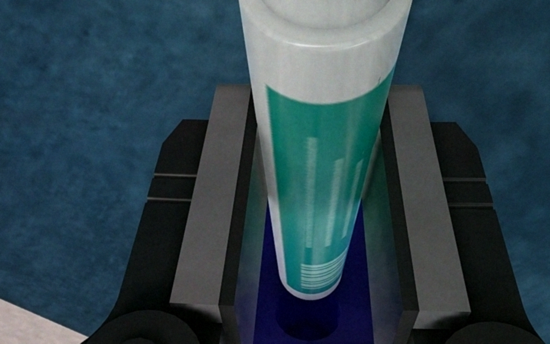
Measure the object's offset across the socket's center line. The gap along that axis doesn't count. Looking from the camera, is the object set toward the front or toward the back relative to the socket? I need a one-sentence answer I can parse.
It is set toward the back.
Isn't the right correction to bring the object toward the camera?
Yes
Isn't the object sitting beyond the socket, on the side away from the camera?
Yes
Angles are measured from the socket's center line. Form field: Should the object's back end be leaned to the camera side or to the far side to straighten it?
The back end should be leaned 26° to the far side.
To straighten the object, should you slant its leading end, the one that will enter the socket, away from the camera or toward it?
toward
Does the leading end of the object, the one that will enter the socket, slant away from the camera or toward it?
away
